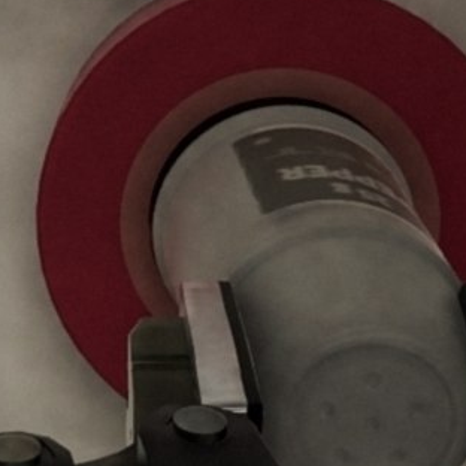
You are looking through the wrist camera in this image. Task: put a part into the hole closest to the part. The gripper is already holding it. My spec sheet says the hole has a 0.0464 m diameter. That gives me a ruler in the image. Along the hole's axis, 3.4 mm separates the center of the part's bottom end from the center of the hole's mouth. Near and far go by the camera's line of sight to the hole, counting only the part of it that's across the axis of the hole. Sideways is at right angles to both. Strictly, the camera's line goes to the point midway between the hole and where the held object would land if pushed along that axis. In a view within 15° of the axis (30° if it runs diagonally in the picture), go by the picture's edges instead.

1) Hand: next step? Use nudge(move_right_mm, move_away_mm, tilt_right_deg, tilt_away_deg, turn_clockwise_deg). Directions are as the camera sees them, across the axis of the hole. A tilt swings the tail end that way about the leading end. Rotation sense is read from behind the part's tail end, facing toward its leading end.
nudge(-0.2, 0.1, 1, -4, 0)
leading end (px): (281, 228)
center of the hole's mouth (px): (278, 224)
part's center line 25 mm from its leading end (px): (304, 279)
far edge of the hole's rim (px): (332, 336)
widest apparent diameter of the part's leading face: 260 px
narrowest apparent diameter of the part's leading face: 240 px
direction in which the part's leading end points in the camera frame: [0.07, -0.25, 0.97]
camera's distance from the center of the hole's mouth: 22.5 cm
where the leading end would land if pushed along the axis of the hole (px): (278, 223)
